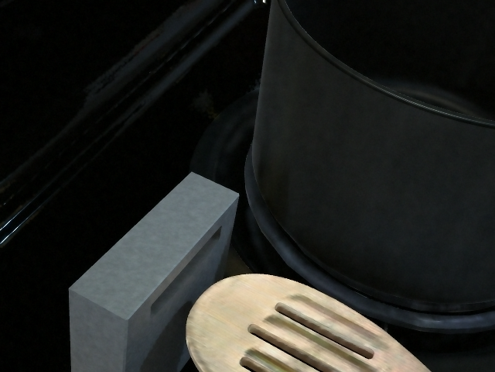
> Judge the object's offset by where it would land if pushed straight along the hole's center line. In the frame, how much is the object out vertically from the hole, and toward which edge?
8 mm, toward the bottom edge
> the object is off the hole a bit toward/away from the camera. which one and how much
away, 8 mm
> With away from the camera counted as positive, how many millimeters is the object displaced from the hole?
8 mm
